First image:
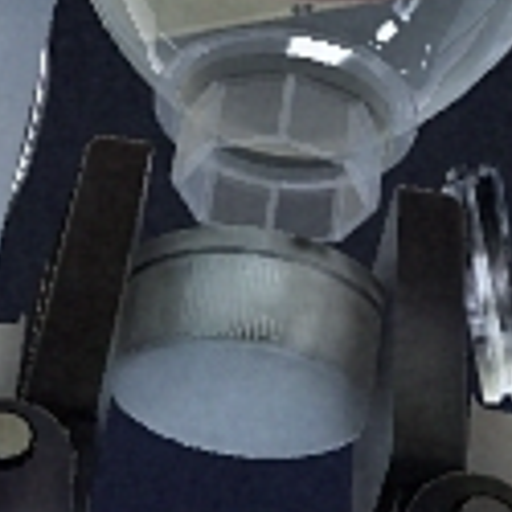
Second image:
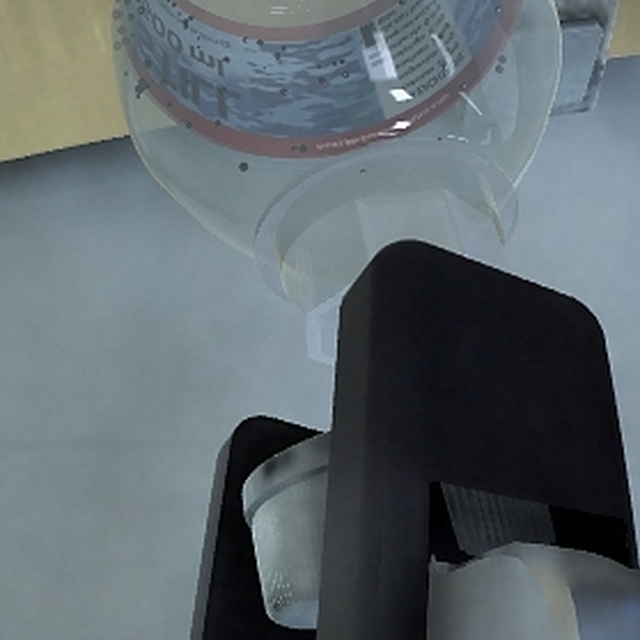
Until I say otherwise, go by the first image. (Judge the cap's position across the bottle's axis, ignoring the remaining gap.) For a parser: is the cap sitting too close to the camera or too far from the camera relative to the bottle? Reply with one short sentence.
It is too close to the camera.
